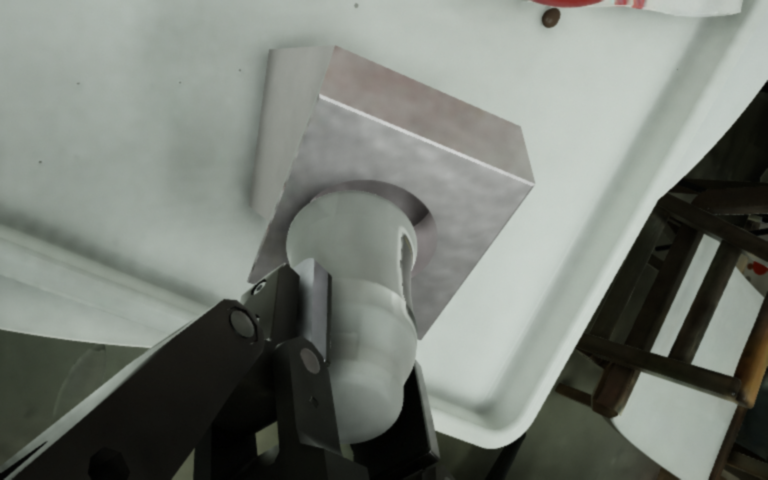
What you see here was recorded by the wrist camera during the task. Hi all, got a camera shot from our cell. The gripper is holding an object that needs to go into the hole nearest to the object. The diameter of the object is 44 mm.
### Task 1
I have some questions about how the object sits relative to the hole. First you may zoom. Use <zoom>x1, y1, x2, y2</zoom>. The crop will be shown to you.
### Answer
<zoom>210, 70, 620, 480</zoom>
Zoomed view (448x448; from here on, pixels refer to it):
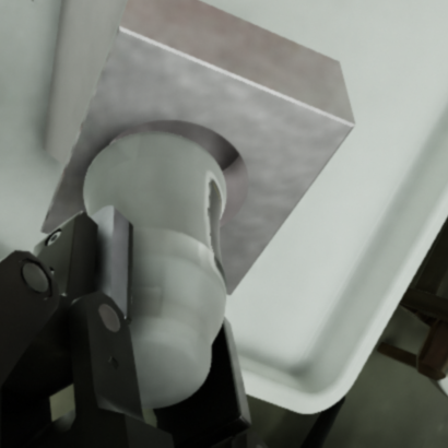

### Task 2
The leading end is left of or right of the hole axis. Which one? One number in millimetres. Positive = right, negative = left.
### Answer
-5.1

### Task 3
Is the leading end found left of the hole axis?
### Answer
Yes

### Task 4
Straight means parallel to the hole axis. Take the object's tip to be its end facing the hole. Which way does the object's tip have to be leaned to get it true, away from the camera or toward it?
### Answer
Toward

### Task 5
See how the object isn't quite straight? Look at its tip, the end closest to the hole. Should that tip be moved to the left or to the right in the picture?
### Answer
Right

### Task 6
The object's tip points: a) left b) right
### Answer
a

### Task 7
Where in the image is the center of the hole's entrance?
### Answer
(173, 183)

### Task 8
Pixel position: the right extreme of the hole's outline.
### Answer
(247, 194)

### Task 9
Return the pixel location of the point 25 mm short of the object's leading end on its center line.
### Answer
(152, 243)

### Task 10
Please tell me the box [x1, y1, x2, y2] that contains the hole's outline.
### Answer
[98, 119, 248, 237]

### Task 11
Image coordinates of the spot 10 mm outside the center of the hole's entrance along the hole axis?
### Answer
(170, 203)

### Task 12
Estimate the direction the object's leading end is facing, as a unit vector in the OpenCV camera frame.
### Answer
[-0.02, -0.55, 0.83]

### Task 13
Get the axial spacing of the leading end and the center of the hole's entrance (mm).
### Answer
5.5

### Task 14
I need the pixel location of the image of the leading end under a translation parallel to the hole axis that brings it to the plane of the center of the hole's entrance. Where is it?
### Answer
(157, 181)

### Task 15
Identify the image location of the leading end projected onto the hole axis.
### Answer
(171, 194)

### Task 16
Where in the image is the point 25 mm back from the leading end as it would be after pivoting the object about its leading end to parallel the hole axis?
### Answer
(146, 249)
